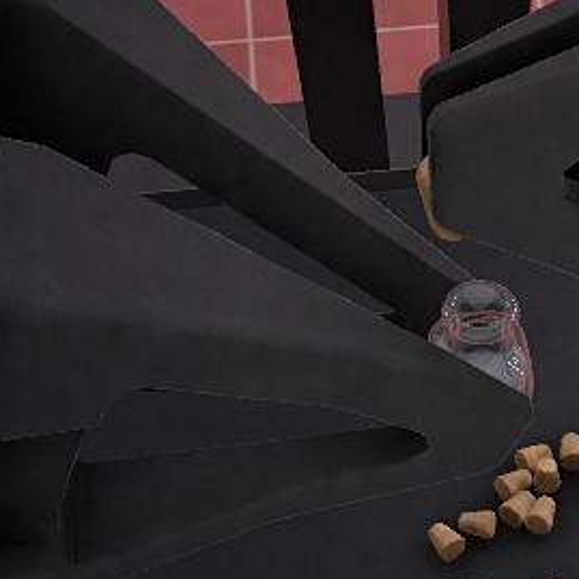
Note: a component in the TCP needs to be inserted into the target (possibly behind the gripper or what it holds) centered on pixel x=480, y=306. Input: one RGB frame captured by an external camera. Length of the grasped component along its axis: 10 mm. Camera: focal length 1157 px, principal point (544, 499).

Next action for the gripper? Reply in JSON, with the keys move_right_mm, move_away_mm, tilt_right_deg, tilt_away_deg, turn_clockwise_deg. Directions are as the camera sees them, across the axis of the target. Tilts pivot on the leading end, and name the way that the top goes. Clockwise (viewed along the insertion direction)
{"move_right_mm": 3.3, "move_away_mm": -2.1, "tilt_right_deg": 0, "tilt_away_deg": 0, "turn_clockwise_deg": 0}
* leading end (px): (452, 228)
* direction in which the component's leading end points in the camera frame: [-0.03, 0.53, 0.85]
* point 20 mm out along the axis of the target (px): (478, 195)
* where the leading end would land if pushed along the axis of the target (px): (456, 295)
